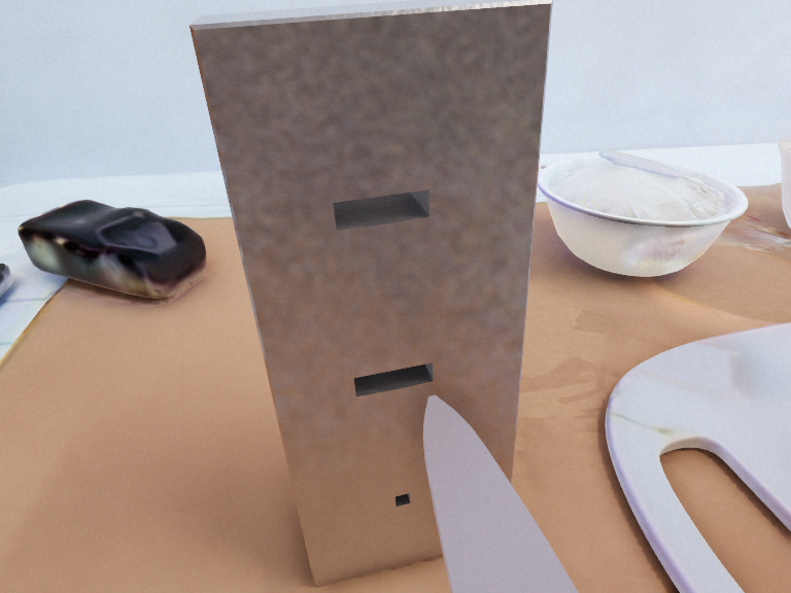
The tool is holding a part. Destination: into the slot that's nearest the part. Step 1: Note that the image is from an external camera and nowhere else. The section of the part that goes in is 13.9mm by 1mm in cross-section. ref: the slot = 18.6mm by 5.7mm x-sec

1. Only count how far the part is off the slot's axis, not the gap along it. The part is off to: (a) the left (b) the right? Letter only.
b
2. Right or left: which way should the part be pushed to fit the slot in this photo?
It should be pushed to the left.
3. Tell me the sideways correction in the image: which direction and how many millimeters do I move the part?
Left, 6.1 mm
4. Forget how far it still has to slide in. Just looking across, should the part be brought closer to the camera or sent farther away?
farther away
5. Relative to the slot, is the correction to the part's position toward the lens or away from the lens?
Away from the lens
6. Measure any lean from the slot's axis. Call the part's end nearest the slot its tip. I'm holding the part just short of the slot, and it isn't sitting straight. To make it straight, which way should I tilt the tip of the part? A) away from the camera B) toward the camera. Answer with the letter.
A
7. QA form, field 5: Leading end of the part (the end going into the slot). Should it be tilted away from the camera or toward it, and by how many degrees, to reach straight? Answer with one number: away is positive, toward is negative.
3°
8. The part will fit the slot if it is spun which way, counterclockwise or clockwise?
counterclockwise
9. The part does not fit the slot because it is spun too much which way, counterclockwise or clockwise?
clockwise
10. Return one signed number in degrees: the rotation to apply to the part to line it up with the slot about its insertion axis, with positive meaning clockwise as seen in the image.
-11
